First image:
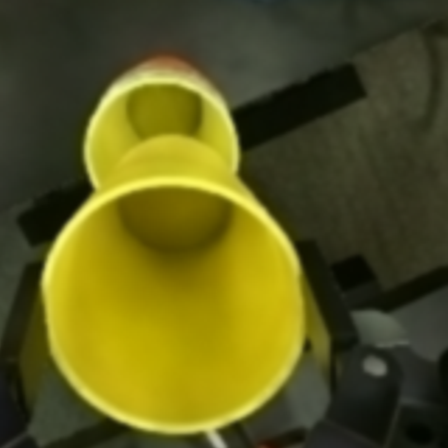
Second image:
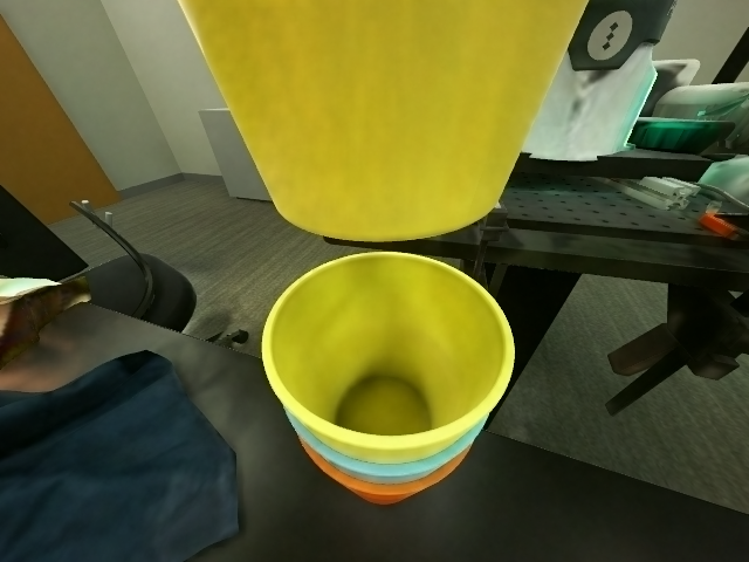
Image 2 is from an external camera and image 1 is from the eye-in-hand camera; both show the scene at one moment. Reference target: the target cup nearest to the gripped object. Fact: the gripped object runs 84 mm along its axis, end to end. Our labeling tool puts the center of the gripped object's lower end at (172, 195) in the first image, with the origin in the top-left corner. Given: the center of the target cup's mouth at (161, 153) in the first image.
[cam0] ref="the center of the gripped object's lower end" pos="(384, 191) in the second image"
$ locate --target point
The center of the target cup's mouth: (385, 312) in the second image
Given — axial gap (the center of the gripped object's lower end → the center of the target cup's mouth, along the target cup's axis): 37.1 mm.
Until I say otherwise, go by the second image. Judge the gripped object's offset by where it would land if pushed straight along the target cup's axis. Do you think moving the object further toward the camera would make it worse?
No
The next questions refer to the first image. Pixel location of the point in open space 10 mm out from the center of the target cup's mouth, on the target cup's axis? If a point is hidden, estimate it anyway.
(160, 160)
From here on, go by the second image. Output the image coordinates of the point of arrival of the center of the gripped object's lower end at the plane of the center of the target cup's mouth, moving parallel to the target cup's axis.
(383, 295)
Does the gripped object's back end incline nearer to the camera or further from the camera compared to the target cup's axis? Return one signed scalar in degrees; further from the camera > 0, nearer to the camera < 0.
-1
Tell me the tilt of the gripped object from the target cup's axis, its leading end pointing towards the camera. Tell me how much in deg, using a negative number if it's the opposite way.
-1
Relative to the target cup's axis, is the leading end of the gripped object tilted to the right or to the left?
right
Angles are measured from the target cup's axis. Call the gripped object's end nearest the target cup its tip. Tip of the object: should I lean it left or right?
Left.
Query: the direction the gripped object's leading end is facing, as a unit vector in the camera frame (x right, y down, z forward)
[0.04, 0.77, 0.63]
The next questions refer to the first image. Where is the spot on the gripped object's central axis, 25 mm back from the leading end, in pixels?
(172, 220)
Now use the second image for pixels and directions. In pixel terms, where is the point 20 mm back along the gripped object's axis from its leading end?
(383, 98)
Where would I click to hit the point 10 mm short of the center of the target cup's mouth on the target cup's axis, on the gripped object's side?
(386, 289)
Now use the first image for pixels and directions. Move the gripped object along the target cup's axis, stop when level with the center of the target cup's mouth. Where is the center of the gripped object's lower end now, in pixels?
(173, 164)
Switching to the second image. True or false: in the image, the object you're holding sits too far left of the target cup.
True
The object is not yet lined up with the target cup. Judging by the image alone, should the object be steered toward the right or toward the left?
Toward the right
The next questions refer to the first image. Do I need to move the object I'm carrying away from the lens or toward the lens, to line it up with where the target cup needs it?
I need to move it toward the lens.
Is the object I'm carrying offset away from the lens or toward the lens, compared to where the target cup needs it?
It's offset away from the lens.
